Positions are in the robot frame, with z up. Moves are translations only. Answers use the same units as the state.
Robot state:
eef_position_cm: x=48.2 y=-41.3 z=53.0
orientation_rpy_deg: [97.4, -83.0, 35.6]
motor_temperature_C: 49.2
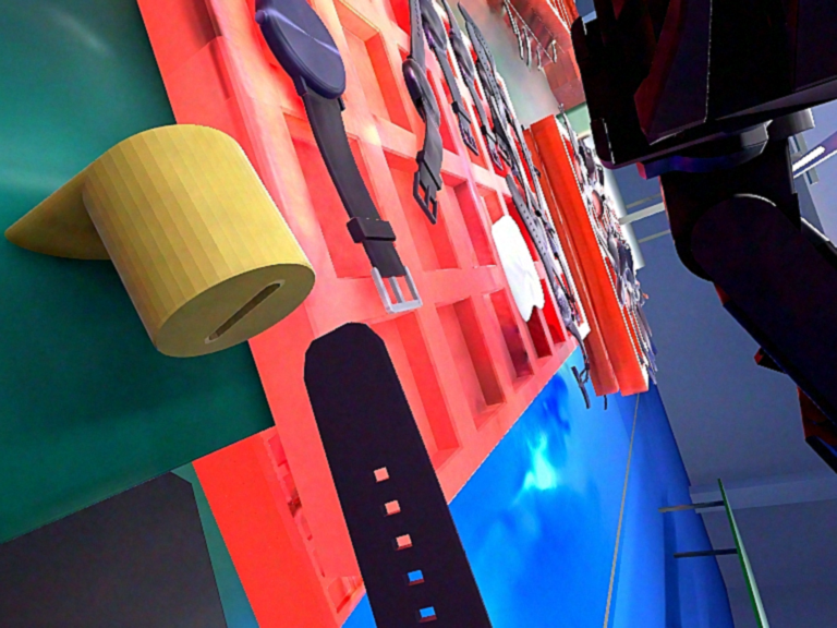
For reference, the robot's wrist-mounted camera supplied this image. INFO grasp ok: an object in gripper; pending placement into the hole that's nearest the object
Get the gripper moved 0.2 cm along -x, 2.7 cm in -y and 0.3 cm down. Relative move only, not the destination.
x=-0.2 y=-2.7 z=-0.3
